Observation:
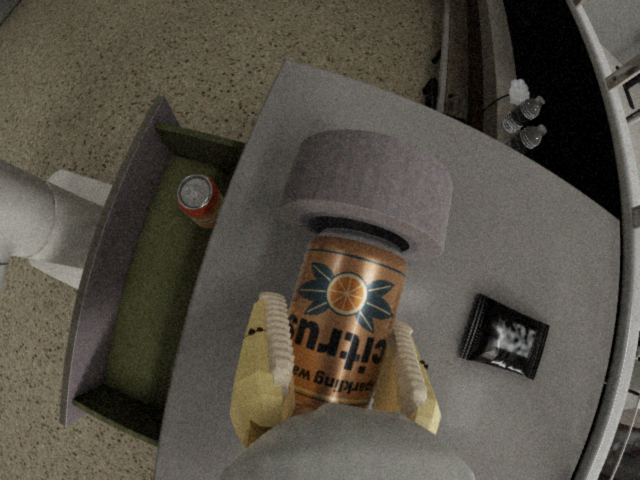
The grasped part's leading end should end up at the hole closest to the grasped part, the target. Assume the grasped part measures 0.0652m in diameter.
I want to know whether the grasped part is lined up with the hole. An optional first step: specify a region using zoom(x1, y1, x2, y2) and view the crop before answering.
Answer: zoom(170, 150, 500, 480)
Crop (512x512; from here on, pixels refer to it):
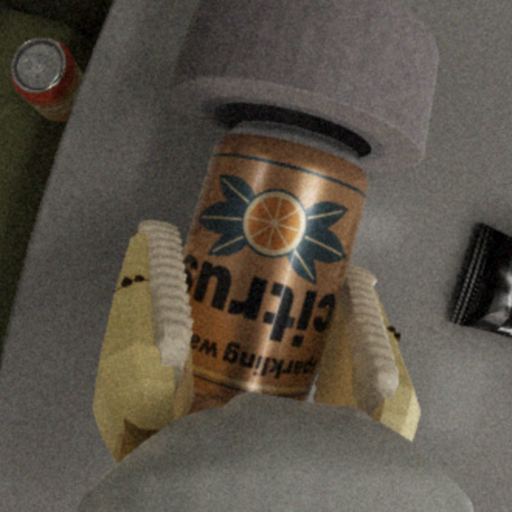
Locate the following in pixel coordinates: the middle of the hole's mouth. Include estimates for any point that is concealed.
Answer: [291, 133]
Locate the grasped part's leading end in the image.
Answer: [297, 142]
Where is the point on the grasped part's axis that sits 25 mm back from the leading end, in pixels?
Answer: [282, 201]
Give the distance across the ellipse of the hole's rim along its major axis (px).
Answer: 162
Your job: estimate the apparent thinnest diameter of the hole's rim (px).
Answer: 40
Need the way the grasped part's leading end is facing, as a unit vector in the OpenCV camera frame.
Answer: [0.27, -0.94, 0.19]
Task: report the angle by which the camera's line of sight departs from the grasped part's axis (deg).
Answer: 77
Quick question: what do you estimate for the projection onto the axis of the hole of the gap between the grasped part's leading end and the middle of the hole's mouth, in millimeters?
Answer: 2
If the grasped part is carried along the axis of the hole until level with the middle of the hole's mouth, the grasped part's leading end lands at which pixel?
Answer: [298, 137]
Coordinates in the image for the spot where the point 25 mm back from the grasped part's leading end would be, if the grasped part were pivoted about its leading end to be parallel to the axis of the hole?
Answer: [282, 201]
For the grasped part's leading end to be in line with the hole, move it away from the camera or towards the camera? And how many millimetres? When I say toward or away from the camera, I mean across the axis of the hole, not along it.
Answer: Unclear from this view: probably between 7 mm towards and 5 mm away. A closer look or another angle would help.
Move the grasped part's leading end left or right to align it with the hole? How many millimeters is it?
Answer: 3 mm left
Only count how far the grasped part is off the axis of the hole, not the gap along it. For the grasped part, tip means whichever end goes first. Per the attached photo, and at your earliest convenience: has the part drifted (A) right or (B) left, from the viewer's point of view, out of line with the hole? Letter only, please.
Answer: A
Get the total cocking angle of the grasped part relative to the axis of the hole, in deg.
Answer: 1
